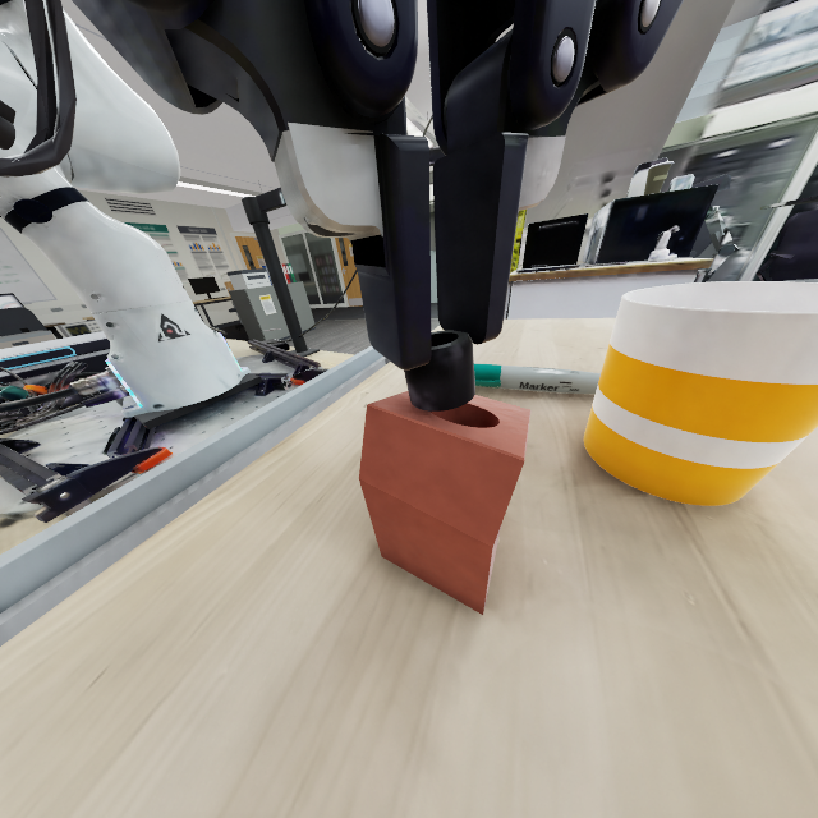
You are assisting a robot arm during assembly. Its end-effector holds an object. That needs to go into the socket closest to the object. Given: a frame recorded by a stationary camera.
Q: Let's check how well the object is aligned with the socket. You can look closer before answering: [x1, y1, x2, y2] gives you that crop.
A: [290, 270, 540, 520]
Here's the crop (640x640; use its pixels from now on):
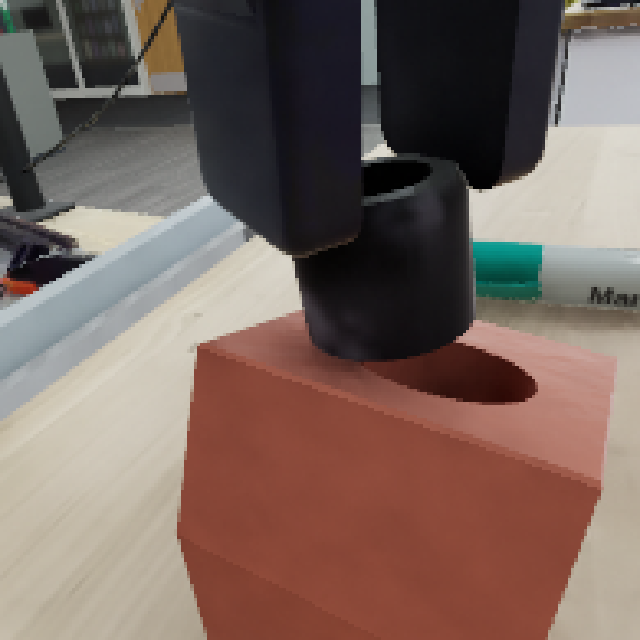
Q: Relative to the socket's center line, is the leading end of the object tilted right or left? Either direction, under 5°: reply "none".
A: Right
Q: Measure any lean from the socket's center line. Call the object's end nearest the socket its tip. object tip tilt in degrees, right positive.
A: 16
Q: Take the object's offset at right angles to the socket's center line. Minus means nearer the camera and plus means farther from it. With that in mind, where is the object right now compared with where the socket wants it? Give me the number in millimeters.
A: -2.2 mm
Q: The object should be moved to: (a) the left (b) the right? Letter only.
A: b
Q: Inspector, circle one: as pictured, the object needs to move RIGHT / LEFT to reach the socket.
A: Right
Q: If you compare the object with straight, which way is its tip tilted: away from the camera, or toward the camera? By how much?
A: Away from the camera, 15 degrees
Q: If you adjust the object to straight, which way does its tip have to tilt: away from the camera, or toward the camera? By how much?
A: Toward the camera, 15 degrees
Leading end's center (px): [389, 317]
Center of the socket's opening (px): [441, 363]
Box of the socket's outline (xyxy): [349, 332, 538, 404]
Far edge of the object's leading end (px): [395, 281]
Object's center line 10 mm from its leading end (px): [379, 239]
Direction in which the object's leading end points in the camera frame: [0.18, 0.85, 0.49]
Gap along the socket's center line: 5.0 mm
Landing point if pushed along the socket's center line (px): [381, 355]
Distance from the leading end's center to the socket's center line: 7.7 mm
